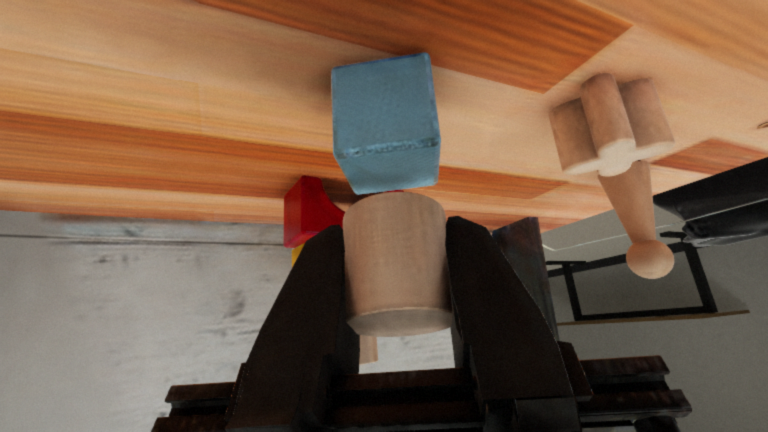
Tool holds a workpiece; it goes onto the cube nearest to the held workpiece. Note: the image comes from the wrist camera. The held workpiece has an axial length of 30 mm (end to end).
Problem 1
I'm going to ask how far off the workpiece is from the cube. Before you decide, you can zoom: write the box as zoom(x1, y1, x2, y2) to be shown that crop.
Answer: zoom(180, 70, 500, 390)
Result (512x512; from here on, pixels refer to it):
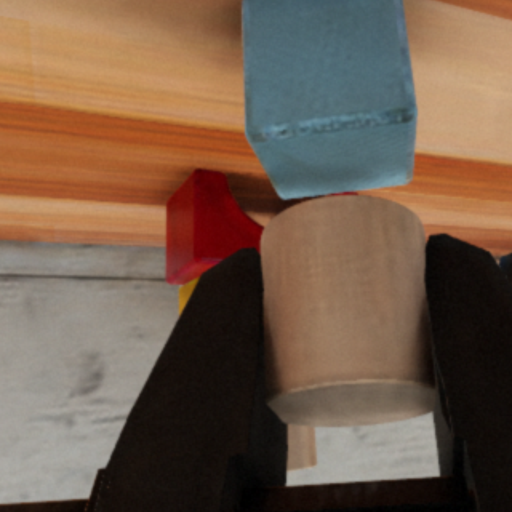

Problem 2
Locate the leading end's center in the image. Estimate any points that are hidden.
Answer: [342, 237]

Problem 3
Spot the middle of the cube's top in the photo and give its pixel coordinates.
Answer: [338, 165]

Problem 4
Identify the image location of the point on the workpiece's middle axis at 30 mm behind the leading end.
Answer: [354, 408]

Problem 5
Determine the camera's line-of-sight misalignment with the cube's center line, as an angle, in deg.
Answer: 66 degrees

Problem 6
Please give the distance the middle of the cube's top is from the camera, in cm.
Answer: 10.8 cm

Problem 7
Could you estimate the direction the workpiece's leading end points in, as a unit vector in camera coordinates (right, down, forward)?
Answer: [-0.05, -0.87, 0.49]

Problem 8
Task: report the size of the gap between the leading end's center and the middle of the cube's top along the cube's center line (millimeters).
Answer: 14.2 mm

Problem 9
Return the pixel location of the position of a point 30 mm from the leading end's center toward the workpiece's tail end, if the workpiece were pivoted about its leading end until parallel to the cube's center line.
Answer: [358, 412]

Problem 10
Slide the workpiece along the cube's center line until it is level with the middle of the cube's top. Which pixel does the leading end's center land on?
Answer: [335, 165]

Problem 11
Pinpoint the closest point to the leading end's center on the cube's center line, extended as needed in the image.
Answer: [345, 238]

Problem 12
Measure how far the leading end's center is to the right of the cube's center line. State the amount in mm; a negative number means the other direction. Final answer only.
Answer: -0.6

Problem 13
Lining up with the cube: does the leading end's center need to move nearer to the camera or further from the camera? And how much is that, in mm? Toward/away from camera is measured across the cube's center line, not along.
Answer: Further, 0.4 mm

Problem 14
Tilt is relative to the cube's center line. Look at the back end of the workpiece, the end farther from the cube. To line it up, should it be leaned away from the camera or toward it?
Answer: Away
